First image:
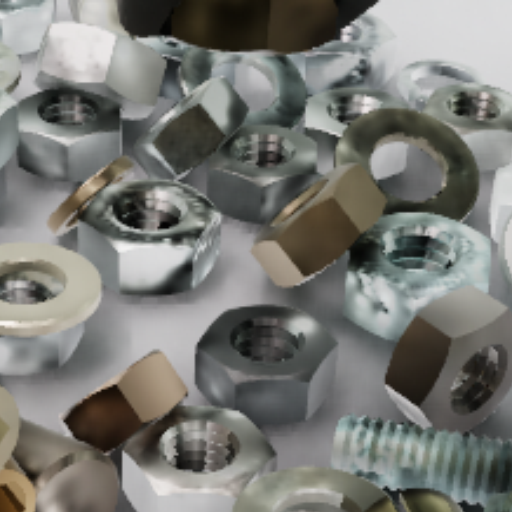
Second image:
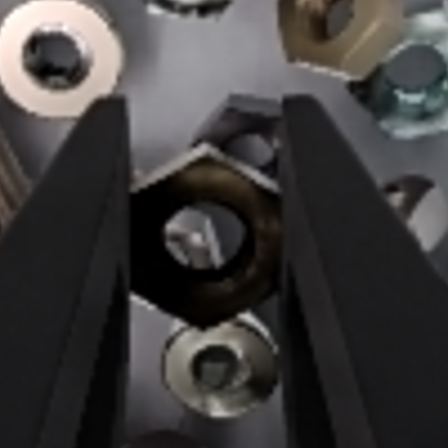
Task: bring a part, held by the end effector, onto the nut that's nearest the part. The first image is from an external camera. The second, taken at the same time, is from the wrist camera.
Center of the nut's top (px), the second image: (248, 161)
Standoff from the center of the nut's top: 29.6 mm
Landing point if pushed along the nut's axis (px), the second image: (225, 120)
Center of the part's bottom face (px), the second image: (203, 228)
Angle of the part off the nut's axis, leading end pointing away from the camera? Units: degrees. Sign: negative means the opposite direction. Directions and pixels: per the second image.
14
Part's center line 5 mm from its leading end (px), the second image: (205, 240)
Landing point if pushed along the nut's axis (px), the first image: (228, 312)
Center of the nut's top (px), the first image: (267, 339)
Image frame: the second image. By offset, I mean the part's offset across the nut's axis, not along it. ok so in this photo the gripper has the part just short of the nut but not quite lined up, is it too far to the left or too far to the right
too far to the left
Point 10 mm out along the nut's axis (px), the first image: (273, 254)
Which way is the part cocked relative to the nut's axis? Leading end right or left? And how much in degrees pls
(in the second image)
Left, 4°
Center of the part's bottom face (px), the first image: (240, 37)
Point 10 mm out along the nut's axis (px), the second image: (243, 195)
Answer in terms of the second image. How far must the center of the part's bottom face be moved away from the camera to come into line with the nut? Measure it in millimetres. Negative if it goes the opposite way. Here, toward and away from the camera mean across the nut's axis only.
4.9
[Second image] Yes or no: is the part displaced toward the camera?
Yes
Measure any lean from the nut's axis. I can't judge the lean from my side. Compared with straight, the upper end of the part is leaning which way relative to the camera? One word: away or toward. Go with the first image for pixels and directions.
away
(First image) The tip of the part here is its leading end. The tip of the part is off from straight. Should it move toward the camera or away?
away
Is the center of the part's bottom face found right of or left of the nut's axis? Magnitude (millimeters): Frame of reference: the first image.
Left, 4.1 mm
